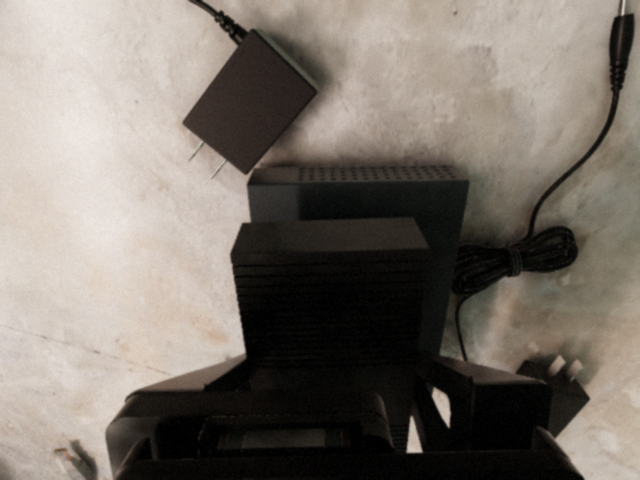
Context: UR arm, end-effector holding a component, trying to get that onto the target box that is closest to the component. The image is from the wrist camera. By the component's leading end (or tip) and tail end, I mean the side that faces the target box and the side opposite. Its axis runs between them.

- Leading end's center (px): (330, 353)
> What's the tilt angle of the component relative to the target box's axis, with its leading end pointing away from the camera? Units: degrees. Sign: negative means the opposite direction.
0.7
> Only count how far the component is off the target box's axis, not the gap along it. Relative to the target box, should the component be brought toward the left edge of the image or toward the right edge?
It should be brought toward the right edge.
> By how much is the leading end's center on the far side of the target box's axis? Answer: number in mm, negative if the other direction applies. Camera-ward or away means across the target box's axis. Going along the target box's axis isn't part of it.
-5
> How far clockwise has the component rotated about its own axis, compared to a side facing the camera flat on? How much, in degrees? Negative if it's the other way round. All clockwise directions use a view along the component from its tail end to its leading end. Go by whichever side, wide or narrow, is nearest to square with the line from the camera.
0.9
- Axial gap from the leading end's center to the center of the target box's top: 27 mm
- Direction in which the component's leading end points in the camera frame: [-0.01, -0.46, 0.89]
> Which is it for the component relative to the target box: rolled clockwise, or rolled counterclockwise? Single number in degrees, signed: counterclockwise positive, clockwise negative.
1.0
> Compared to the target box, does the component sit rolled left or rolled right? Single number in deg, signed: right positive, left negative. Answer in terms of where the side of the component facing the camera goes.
-1.0
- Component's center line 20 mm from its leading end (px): (332, 386)
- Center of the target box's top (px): (353, 321)
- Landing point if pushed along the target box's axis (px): (329, 316)
